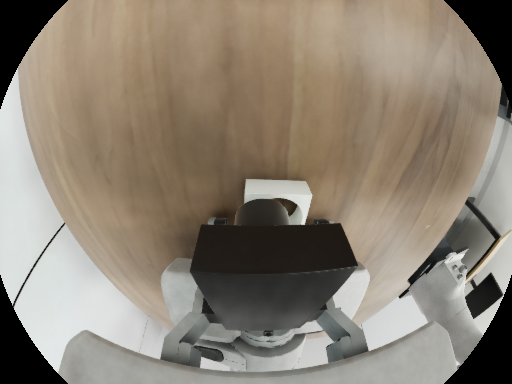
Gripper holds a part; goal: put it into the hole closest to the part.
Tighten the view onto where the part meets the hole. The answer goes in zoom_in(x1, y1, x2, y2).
zoom_in(160, 120, 370, 330)
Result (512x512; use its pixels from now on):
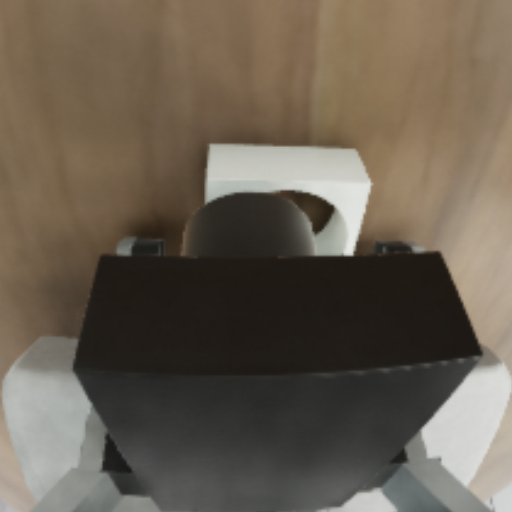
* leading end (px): [248, 240]
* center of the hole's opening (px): [282, 243]
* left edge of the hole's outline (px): [216, 249]
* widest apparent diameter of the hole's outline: 131 px
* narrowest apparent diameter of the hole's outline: 96 px
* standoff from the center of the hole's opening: 9.6 mm
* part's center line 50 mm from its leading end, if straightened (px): [255, 404]
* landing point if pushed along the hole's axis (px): [247, 218]
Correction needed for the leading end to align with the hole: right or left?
right
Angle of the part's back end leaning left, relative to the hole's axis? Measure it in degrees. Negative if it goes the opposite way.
-0.1
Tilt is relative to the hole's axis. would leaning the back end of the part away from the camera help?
no
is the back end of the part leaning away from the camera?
yes
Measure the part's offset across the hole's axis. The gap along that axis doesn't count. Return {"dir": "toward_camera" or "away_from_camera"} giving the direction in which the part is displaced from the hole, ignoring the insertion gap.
{"dir": "toward_camera"}
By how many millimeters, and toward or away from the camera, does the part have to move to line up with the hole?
11.5 mm away from the camera.
